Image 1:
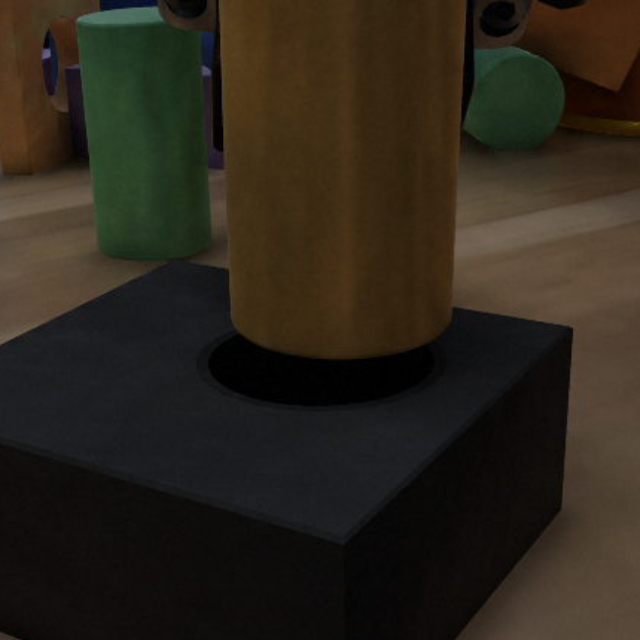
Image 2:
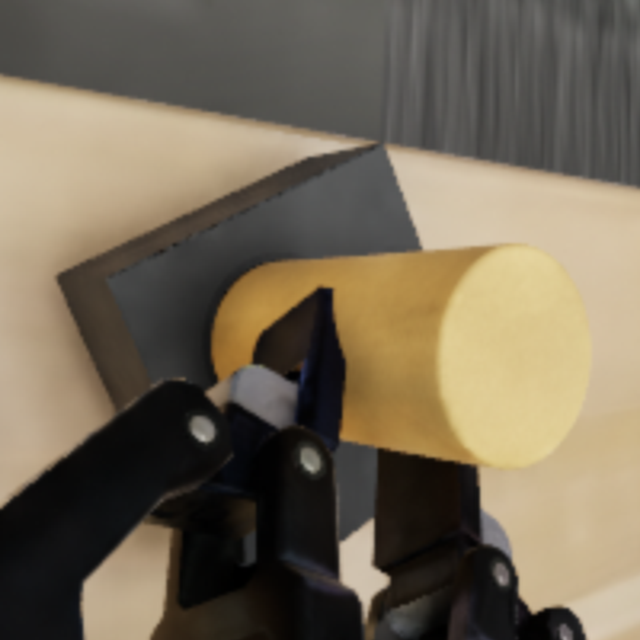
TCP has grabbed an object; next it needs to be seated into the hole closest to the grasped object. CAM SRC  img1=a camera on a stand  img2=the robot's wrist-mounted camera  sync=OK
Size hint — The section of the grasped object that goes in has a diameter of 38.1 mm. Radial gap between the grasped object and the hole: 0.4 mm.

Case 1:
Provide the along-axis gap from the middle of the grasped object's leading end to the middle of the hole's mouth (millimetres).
6.6 mm
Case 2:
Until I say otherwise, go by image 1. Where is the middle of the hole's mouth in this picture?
x=320, y=359
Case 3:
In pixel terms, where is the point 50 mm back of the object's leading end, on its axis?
x=339, y=24
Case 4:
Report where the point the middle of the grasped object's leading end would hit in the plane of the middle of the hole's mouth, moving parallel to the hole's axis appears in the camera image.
x=340, y=353
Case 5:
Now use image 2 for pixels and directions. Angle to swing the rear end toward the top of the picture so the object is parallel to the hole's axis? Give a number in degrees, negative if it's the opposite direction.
-1
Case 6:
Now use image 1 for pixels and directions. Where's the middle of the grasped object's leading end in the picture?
x=340, y=318
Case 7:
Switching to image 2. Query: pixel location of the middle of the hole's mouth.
x=282, y=340
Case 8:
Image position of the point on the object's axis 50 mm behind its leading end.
x=427, y=353
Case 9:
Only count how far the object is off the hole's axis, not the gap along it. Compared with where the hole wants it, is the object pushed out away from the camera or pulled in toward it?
Pulled in
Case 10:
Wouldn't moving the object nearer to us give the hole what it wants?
No
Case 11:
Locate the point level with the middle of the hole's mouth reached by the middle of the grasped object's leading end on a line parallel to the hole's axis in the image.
x=267, y=340
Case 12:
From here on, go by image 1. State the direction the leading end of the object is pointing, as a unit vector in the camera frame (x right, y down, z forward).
[0.05, 0.92, 0.40]
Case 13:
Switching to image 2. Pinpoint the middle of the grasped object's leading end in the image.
x=282, y=342
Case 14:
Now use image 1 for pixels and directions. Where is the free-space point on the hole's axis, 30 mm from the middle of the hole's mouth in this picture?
x=317, y=191
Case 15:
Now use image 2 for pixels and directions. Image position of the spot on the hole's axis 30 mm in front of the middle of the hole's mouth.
x=358, y=348
